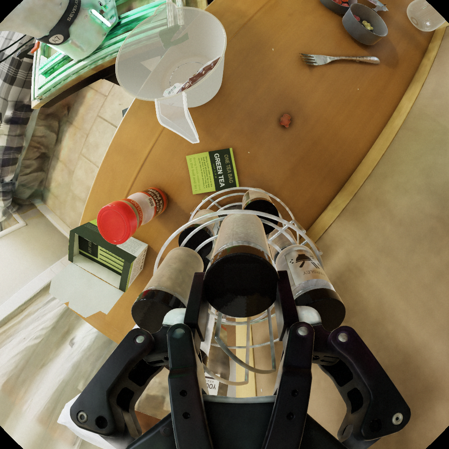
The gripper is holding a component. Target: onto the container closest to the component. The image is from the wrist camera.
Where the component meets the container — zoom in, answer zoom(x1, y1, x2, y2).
zoom(180, 210, 300, 330)
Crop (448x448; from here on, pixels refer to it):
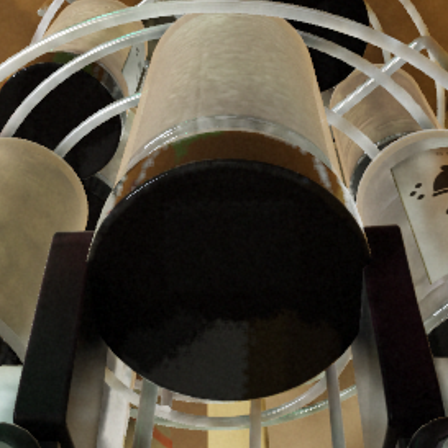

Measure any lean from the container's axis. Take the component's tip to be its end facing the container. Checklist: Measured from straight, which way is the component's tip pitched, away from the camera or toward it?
The tip is pitched 4.6° away from the camera.

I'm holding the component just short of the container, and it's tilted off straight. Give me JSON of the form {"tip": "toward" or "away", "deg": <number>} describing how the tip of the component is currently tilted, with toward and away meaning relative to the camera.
{"tip": "away", "deg": 4.6}

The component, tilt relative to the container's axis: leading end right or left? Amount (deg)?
Left, 0.5°

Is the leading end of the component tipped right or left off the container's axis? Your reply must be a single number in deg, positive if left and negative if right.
0.5
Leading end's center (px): [229, 254]
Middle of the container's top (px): [228, 227]
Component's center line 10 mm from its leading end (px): [229, 286]
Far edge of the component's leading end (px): [226, 360]
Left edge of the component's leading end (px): [95, 250]
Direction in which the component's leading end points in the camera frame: [0.08, -0.26, 0.96]
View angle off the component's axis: 29.8°
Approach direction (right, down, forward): [0.09, -0.33, 0.94]
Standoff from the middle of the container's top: 10.1 mm
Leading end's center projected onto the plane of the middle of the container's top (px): [230, 223]
